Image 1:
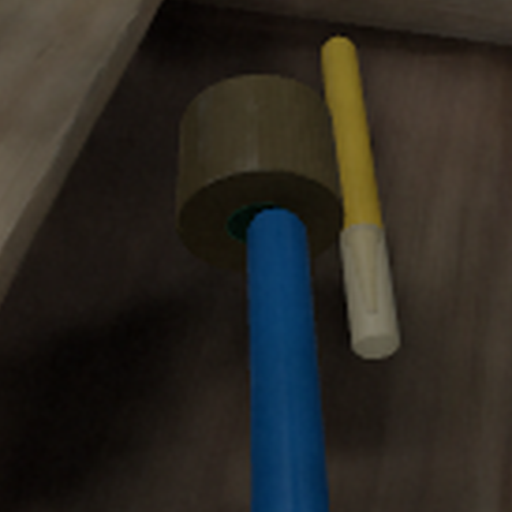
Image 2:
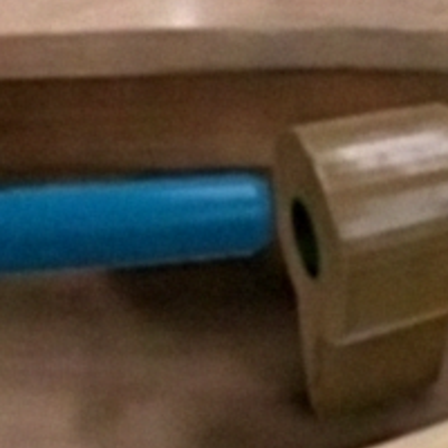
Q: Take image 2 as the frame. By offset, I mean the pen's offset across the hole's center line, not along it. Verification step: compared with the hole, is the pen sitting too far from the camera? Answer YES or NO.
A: NO
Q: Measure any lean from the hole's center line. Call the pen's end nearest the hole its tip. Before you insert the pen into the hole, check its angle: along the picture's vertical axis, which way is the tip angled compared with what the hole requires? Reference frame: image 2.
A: Down
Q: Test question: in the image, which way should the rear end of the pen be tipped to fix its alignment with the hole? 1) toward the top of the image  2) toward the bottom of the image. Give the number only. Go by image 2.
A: 2
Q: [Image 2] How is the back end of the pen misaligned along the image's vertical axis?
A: Tilted up
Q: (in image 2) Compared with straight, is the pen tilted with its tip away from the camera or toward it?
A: It's tilted with its tip away from the camera.
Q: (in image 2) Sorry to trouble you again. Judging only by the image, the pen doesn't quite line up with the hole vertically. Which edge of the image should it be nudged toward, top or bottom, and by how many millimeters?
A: Bottom, 6.8 mm
